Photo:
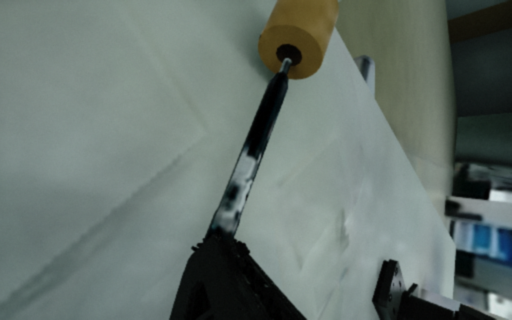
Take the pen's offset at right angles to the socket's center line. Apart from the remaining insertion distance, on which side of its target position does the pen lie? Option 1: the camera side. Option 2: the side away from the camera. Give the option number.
2

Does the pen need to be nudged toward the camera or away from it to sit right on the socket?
Toward it

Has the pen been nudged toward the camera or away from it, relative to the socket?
Away from it
